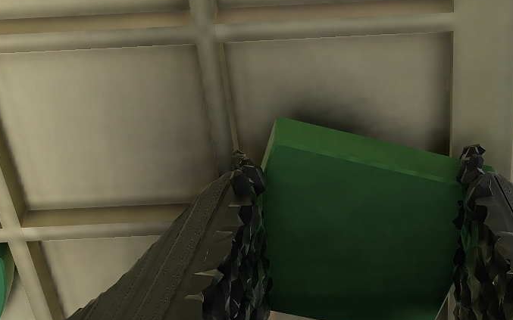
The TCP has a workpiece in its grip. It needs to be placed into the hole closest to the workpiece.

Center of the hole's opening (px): [341, 130]
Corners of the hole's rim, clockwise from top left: [214, 40], [454, 29], [452, 209], [243, 217]
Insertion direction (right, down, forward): [-0.02, -0.64, 0.77]
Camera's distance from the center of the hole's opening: 12.8 cm
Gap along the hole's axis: 10.2 mm
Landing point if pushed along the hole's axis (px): [356, 168]

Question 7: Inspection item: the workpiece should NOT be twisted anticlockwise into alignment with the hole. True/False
False

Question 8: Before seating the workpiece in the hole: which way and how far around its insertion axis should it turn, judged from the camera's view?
counterclockwise 20°

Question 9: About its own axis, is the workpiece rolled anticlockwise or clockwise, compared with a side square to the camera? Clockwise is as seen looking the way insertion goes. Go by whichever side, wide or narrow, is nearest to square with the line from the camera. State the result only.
Clockwise

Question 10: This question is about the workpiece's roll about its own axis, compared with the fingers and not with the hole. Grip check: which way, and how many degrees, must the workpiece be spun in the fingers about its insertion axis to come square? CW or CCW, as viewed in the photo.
CCW 16°

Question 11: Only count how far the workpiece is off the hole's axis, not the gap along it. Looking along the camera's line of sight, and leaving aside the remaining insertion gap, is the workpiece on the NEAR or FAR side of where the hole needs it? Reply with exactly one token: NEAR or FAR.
FAR

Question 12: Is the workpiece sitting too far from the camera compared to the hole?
Yes
